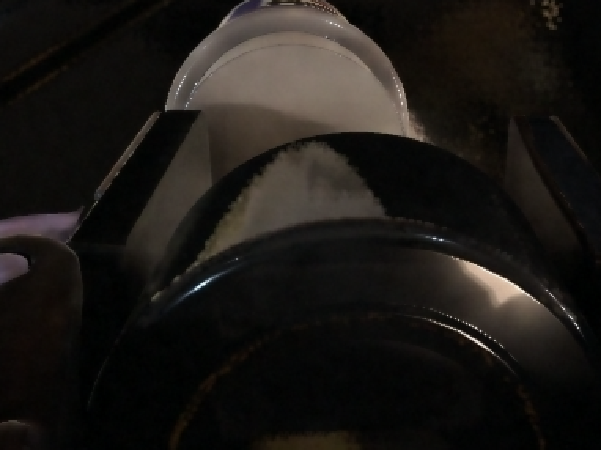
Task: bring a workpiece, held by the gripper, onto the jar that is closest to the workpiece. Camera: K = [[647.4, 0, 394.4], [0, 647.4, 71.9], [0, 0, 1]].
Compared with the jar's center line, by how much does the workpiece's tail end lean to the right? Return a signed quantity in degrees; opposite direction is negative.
-6
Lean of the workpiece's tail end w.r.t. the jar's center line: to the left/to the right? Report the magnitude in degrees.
Left, 6°
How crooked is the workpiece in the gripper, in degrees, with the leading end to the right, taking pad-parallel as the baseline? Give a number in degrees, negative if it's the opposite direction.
-1
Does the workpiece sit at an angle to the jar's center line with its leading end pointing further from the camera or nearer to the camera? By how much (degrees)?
Nearer, 3°
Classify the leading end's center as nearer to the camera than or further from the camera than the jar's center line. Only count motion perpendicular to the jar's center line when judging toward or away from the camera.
Further
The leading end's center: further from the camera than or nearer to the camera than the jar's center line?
Further
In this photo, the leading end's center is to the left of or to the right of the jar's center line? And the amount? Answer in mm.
Right, 5.4 mm
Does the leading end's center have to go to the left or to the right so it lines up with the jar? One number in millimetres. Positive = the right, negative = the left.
-5.4
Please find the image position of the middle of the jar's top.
(291, 160)
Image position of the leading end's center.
(355, 319)
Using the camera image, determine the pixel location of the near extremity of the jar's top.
(274, 44)
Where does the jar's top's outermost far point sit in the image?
(308, 269)
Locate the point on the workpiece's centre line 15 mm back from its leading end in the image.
(358, 419)
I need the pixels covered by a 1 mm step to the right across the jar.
6.2
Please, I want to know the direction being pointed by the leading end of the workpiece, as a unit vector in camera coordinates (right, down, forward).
[-0.07, -0.23, 0.97]
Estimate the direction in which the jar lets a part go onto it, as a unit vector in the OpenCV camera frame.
[-0.17, -0.17, 0.97]
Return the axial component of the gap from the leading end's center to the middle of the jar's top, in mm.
37.0 mm
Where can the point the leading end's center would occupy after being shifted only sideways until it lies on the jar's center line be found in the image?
(297, 262)
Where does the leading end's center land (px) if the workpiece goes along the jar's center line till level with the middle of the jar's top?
(330, 201)
